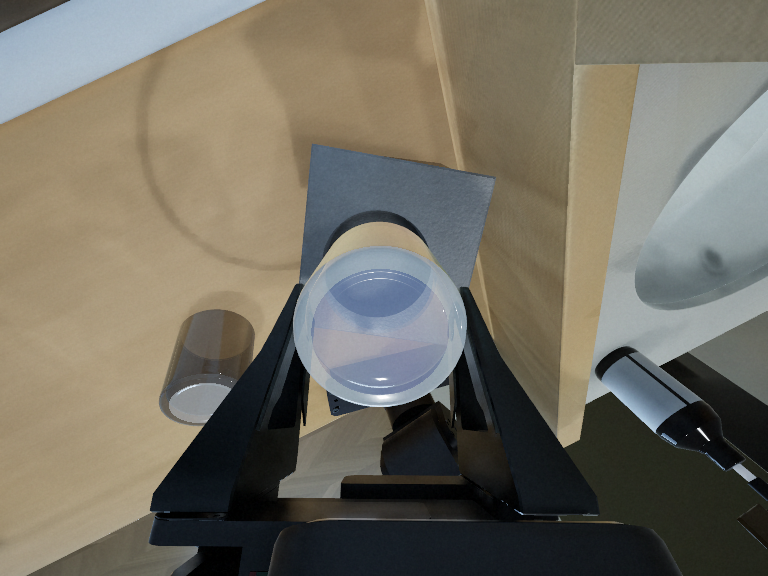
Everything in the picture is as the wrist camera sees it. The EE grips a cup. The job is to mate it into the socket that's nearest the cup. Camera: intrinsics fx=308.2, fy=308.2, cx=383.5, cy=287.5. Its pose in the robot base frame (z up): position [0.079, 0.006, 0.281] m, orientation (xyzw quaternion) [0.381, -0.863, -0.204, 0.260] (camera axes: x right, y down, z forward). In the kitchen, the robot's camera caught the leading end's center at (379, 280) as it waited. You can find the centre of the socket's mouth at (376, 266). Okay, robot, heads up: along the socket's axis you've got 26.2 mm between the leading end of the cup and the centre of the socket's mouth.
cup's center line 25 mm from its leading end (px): (379, 292)
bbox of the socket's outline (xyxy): [322, 210, 430, 317]
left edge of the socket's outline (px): (322, 266)
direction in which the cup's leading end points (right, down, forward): [-0.02, -0.28, 0.96]
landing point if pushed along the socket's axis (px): (378, 270)
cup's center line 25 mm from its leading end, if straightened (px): (380, 291)

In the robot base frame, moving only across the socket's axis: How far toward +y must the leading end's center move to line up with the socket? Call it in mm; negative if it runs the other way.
-1

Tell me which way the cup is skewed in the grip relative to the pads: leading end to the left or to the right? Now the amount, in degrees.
left, 1°

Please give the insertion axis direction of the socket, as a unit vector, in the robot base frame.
[-0.41, 0.00, -0.91]

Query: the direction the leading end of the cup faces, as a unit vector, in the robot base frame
[-0.41, -0.01, -0.91]

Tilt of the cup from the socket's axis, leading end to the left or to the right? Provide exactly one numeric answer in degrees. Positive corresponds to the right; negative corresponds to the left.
1

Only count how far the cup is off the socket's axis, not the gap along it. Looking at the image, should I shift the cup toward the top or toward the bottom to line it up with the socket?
Shift it toward the top of the image.

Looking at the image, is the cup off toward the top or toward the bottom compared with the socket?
It's off toward the bottom of the image.
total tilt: 1°
